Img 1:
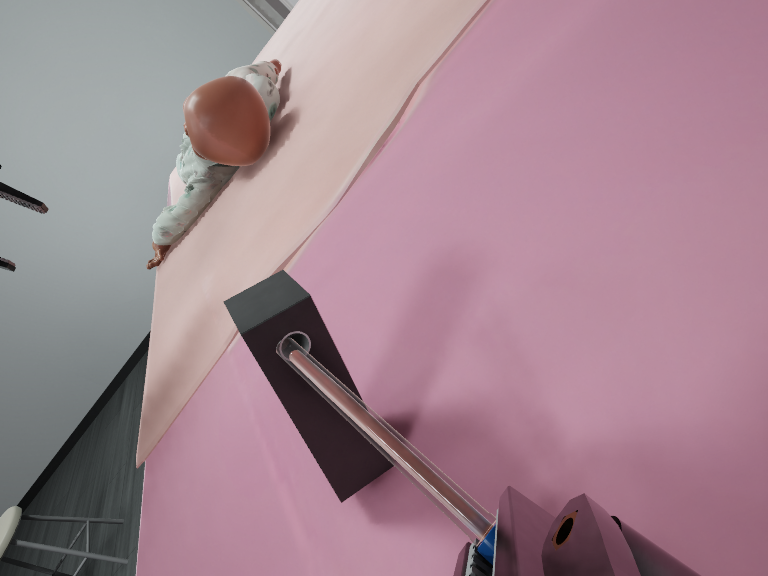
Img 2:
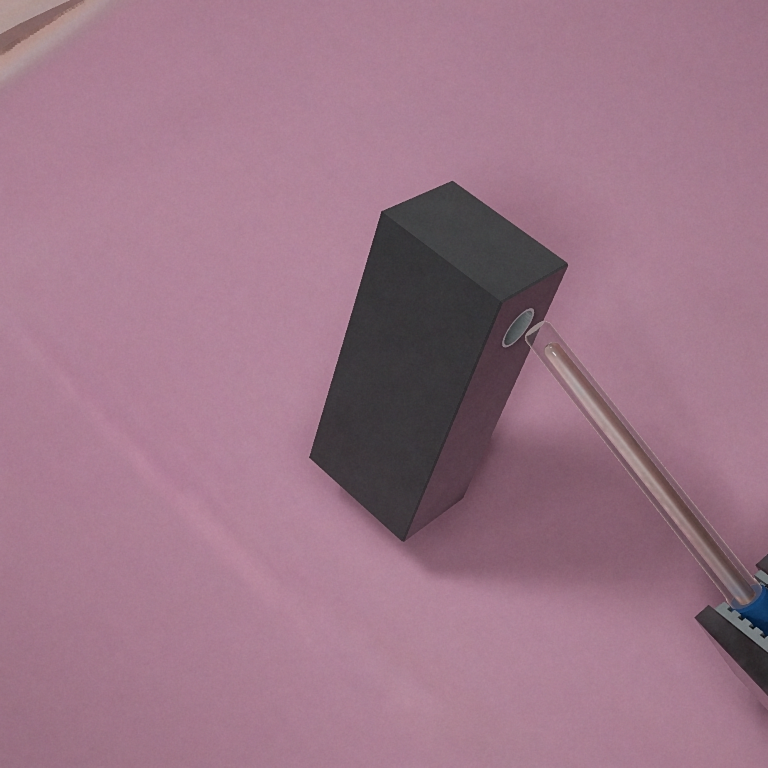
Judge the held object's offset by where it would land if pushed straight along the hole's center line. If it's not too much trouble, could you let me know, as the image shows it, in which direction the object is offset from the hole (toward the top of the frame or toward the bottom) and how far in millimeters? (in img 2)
Toward the top of the frame, 2.2 mm
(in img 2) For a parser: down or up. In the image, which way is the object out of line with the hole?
up
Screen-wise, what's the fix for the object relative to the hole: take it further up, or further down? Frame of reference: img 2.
Take it further down on the screen.
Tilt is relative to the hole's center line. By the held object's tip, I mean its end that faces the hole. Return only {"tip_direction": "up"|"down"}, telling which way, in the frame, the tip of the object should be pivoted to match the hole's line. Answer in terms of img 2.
{"tip_direction": "down"}
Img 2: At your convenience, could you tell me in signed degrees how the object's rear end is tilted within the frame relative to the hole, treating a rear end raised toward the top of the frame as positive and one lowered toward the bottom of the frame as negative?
-14°
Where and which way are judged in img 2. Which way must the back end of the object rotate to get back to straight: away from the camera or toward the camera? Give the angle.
Toward the camera, 30°
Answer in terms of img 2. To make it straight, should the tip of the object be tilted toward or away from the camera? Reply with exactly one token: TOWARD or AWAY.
AWAY
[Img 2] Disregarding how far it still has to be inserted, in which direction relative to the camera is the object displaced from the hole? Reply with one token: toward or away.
toward
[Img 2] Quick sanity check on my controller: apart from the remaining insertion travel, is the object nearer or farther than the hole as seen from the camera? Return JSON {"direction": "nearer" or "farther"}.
{"direction": "nearer"}
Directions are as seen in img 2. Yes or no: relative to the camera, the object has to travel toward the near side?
No
